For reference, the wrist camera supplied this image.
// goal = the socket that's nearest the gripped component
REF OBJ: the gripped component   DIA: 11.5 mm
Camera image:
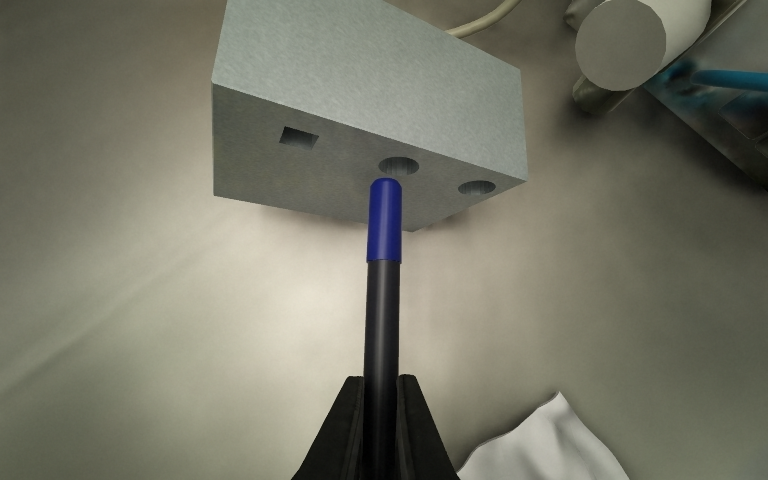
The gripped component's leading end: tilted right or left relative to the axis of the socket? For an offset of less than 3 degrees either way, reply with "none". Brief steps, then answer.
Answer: Leading end at (386, 183)
50 mm back along its center line: (382, 333)
If it were straight, that would be at (379, 333)
The difference has a component of 2.5 px right
At about 3.24 px/mm, that's 2.5 / 3.24 = 0.8 mm
Its tail end leans asin(0.8 / 50) = 1° that way, so its leading end points left
So: none
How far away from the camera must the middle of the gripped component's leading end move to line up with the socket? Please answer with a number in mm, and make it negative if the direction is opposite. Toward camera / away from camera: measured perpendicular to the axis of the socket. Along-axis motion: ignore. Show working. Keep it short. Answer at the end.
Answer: Leading end at (386, 183), socket at (398, 166)
Gap along the axis ≈ 9.2 mm
Pushed straight in, it lands at (387, 159)
Its miss has a component of 7.1 px towards the camera
Scale that way ≈ 1.33 px/mm
Offset = 7.1 / 1.33 = 5.3 mm
So: 5.3
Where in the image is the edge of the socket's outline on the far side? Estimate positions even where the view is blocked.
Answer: (398, 175)
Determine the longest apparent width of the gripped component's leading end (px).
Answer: 31 px
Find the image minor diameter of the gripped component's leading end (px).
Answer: 13 px
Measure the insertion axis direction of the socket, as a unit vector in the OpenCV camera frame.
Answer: [0.04, -0.97, 0.26]
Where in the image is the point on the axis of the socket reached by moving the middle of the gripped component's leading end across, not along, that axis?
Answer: (398, 190)
